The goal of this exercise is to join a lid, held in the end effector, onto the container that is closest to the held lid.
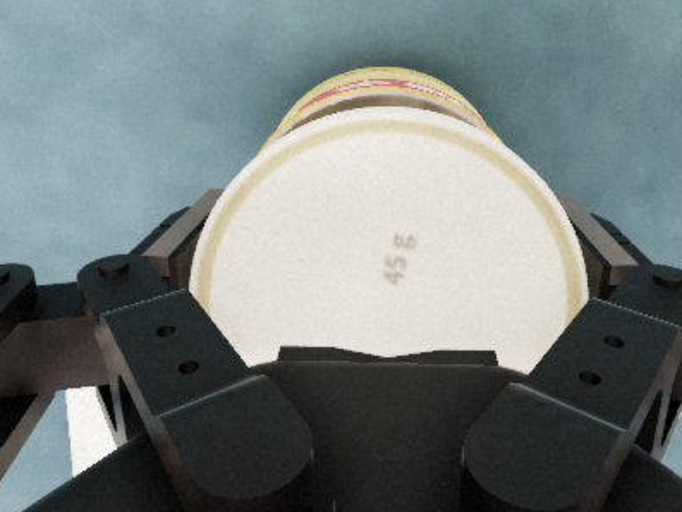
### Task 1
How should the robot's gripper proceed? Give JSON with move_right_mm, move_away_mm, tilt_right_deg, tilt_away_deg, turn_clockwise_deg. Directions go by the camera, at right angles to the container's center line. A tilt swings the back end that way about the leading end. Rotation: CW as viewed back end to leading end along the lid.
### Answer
{"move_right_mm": -0.4, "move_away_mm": -0.9, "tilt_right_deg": 0, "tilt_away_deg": 7, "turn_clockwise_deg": 0}

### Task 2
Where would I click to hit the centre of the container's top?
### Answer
(383, 232)

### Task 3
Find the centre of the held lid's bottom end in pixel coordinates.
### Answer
(386, 292)

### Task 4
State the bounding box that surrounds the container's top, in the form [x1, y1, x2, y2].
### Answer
[236, 88, 531, 359]

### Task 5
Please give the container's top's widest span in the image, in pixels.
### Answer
295 px

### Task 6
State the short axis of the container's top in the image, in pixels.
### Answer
269 px

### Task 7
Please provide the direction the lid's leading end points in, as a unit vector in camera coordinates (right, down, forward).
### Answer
[0.03, -0.17, 0.98]

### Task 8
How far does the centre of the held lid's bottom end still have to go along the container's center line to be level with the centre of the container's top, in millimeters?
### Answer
28 mm

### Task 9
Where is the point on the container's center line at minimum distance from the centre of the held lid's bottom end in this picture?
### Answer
(384, 288)

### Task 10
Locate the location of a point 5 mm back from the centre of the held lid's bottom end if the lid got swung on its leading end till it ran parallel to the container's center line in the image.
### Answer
(387, 305)

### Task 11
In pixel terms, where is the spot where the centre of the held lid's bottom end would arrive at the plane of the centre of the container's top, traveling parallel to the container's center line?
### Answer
(385, 236)
